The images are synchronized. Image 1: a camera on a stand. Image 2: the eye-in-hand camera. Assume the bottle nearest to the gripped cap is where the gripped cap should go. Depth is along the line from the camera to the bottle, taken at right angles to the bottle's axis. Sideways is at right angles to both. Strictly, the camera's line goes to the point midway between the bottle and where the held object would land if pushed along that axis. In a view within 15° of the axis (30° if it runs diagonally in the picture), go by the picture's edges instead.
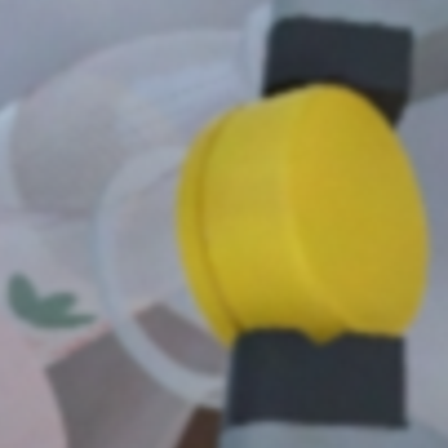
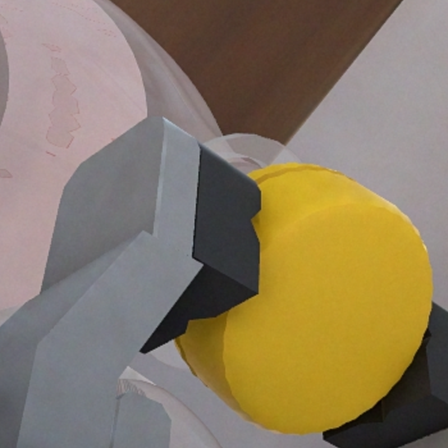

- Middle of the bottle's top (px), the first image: (213, 266)
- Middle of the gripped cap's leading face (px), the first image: (265, 237)
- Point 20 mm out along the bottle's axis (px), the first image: (335, 195)
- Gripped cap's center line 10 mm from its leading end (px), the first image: (335, 217)
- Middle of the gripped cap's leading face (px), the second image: (277, 277)
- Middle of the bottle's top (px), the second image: (235, 257)
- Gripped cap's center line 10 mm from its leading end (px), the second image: (317, 307)
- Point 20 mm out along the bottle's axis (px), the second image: (339, 305)
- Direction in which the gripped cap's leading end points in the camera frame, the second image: [-0.55, -0.24, 0.80]
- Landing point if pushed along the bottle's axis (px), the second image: (234, 257)
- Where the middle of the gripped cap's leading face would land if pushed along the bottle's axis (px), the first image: (213, 267)
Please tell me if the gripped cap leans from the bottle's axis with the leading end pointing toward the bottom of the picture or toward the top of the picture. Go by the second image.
Up
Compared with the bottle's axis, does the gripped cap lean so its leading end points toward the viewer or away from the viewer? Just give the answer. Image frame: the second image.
Away
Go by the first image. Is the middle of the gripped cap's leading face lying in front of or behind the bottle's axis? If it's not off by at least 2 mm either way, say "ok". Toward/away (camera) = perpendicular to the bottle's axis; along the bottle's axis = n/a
ok
